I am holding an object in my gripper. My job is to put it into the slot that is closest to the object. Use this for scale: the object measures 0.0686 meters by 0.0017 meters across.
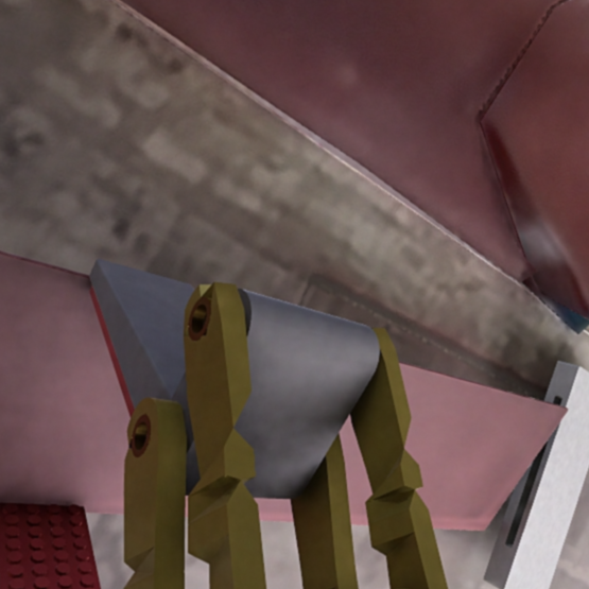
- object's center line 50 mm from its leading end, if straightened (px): (465, 452)
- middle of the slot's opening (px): (534, 470)

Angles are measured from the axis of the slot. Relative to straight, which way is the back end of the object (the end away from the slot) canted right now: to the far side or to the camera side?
Far side
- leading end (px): (524, 471)

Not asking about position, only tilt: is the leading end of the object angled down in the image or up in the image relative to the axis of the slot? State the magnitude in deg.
up, 5°
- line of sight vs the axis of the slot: 26°
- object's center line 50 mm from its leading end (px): (448, 459)
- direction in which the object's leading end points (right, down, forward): [0.74, 0.25, 0.62]

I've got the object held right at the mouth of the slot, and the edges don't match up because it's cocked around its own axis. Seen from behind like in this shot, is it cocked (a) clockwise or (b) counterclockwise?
a

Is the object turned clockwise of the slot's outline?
Yes.
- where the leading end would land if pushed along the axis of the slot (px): (534, 474)
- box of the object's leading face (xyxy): [482, 408, 569, 530]
